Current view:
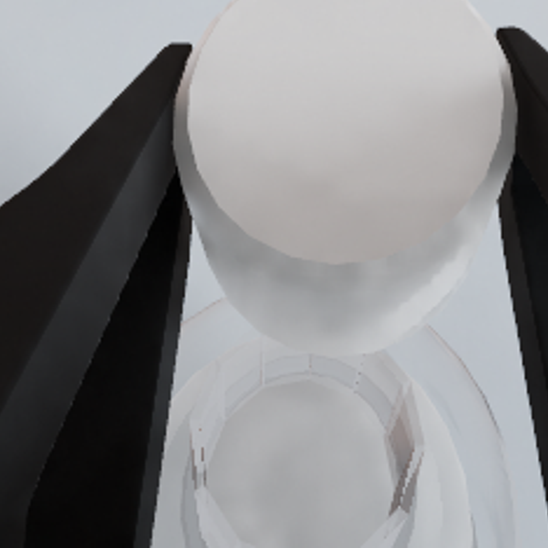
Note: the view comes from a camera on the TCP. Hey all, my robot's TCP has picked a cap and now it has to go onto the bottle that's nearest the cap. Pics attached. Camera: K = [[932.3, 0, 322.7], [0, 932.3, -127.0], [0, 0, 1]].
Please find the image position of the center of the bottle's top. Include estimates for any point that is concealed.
(307, 433)

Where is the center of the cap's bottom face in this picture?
(343, 192)

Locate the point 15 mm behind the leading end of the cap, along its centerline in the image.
(343, 147)

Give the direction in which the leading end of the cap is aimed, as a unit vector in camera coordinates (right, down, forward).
[0.01, 0.61, 0.79]

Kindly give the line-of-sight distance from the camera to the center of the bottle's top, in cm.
14.9 cm

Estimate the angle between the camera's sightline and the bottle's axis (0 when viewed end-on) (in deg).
15

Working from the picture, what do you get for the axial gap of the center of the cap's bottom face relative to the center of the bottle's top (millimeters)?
32.8

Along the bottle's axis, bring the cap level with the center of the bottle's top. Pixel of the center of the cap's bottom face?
(327, 296)

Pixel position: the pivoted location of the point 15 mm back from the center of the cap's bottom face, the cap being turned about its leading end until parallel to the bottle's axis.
(352, 130)

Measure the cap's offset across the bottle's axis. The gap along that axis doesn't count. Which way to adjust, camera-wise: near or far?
Near.

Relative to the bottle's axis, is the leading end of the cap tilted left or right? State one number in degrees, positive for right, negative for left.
3

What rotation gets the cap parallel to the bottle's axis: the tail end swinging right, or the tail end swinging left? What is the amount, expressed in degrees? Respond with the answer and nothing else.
3 degrees right

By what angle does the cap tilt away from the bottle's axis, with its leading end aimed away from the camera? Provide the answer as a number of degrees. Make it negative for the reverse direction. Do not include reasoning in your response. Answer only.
9

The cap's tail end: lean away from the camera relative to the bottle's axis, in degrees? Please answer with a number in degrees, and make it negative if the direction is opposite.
-9

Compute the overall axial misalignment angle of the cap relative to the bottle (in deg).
9
